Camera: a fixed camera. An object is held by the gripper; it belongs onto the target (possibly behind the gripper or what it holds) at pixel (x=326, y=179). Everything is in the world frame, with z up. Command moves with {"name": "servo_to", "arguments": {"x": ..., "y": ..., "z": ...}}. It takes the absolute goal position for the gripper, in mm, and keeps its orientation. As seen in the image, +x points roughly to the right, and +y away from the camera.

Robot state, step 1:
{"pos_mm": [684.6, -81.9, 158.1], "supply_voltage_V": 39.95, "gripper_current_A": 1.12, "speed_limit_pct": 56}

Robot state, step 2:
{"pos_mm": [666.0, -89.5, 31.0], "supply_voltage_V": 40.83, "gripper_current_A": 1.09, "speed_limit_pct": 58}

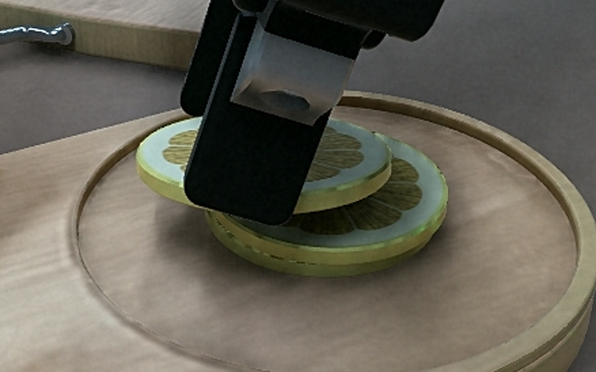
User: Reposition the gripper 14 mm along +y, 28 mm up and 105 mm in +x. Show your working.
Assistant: Now at [666.0, -89.5, 31.0]
Move by [105.0, 14.0, 28.0]
x: 666.0 + 105.0 = 771.0
y: -89.5 + 14.0 = -75.5
z: 31.0 + 28.0 = 59.0
Answer: {"name": "servo_to", "arguments": {"x": 771.0, "y": -75.5, "z": 59.0}}
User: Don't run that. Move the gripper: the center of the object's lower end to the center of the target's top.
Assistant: {"name": "servo_to", "arguments": {"x": 680.8, "y": -78.4, "z": 21.0}}
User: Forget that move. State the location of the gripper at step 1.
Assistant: [684.6, -81.9, 158.1]
